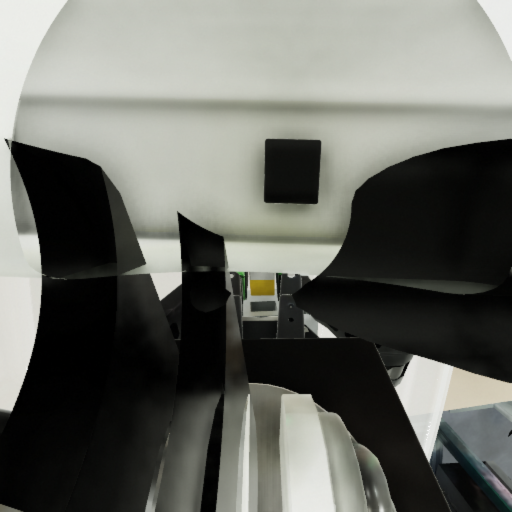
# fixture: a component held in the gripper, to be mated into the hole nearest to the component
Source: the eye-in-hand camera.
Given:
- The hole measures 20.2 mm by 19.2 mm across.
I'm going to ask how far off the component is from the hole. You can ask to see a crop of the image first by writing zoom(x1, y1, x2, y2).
zoom(210, 230, 310, 330)
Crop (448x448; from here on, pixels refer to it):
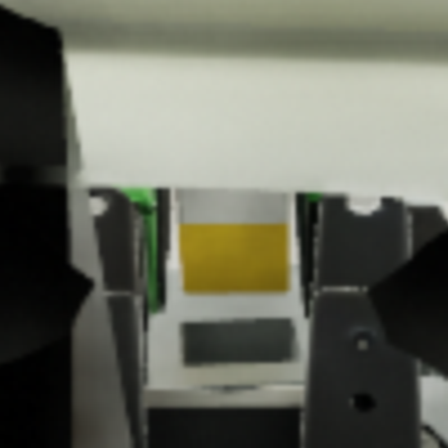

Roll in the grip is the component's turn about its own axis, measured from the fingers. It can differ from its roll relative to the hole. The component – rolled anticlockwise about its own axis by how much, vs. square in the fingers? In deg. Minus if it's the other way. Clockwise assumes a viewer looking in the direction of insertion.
-1.0

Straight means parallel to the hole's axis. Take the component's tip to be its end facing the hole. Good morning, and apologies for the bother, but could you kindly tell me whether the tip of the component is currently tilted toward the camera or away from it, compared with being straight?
Toward

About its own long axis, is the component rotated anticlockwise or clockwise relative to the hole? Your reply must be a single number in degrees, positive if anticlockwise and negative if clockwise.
-4.8

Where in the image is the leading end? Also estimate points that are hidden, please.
(236, 293)

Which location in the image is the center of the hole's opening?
(239, 340)

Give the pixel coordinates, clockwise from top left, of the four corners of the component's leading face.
(183, 291), (290, 290), (290, 296), (181, 297)

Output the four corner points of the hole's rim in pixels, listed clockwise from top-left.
(180, 321), (291, 317), (304, 361), (181, 366)

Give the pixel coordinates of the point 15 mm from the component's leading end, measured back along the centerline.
(234, 210)

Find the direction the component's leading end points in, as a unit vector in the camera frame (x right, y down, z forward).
[0.02, 0.99, 0.12]

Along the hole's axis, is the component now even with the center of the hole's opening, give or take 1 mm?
No

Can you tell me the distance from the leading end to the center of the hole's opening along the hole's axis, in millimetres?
6.4 mm

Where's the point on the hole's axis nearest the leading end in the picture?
(238, 305)

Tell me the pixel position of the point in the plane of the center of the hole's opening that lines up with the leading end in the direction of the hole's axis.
(237, 327)

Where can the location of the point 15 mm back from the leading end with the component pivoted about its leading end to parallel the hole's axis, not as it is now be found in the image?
(234, 211)
